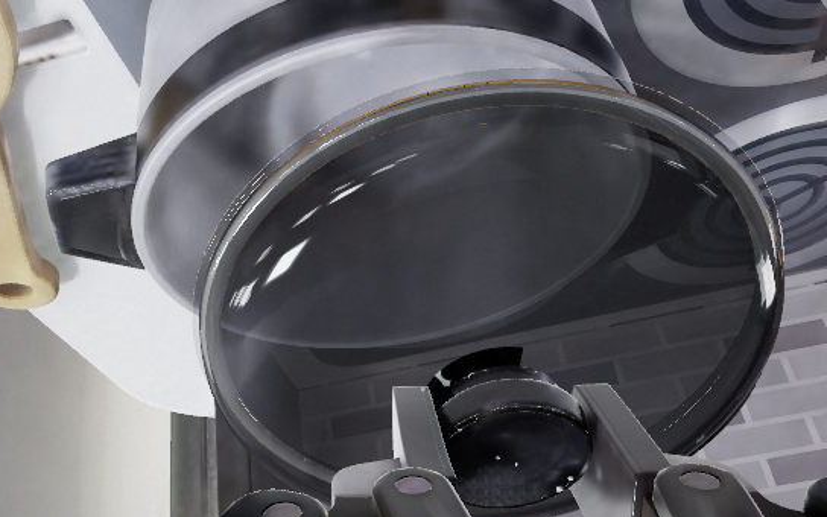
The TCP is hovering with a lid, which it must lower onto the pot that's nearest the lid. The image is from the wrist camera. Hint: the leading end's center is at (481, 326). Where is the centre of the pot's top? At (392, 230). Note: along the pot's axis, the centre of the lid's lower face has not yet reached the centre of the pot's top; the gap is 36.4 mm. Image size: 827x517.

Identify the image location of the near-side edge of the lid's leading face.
(445, 71)
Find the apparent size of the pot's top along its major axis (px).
527 px
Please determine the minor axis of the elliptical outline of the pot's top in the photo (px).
306 px
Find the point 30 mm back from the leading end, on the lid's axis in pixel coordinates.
(505, 438)
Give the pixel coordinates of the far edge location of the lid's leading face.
(504, 490)
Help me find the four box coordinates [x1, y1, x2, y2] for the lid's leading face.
[193, 64, 777, 494]
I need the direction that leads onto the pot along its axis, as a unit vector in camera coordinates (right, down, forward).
[-0.11, -0.86, 0.50]
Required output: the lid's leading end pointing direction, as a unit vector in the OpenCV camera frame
[-0.03, -0.68, 0.74]
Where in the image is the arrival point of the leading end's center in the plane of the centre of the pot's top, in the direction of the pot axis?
(451, 188)
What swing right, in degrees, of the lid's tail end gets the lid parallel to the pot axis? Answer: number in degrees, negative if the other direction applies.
0.7
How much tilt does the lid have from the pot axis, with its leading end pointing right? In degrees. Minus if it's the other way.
0.7
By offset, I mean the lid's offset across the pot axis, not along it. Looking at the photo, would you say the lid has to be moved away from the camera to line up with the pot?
Yes
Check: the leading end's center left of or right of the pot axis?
right
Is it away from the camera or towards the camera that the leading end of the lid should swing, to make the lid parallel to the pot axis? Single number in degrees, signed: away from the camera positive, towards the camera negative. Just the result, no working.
-17.7
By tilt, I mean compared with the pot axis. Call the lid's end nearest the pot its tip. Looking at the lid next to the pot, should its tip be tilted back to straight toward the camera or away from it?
Its tip should be tilted back toward the camera.
